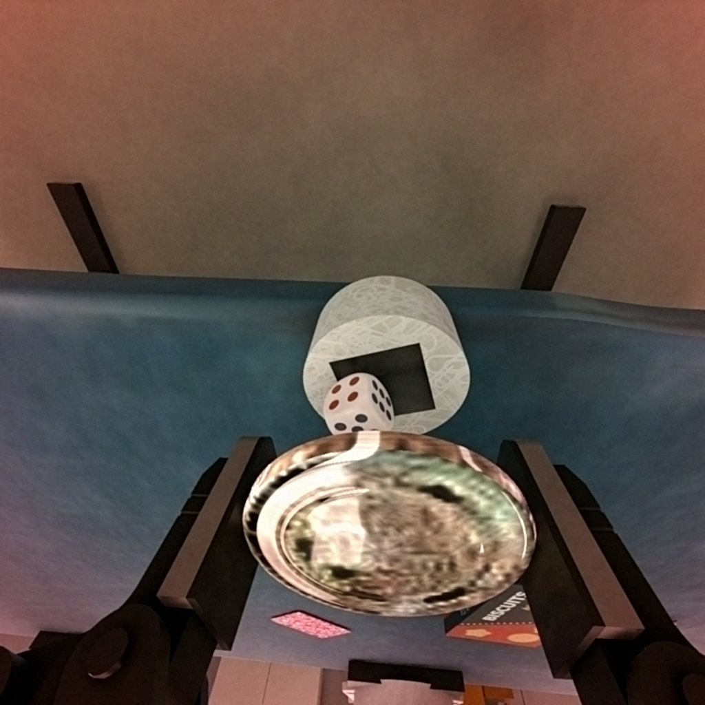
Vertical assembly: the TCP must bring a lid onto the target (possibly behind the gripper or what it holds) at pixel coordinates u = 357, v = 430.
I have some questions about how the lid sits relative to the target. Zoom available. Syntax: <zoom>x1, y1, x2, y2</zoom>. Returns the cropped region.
<zoom>240, 315, 630, 705</zoom>
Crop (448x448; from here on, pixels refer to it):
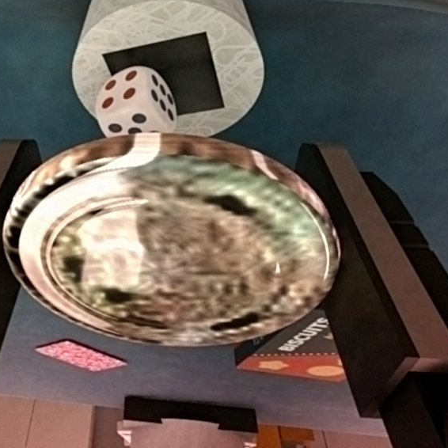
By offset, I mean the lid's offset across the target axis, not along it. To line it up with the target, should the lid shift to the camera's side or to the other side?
the other side
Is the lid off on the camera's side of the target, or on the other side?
the camera's side
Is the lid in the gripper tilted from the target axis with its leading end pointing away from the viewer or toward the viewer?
away
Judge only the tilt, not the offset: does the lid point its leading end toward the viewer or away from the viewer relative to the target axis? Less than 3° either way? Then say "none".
away
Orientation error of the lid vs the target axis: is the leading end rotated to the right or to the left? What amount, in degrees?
right, 1°
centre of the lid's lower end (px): (164, 250)
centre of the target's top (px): (134, 132)
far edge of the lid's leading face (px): (157, 326)
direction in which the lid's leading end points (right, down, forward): [0.08, -0.50, 0.86]
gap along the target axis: 32.4 mm
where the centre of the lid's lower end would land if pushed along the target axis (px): (163, 120)
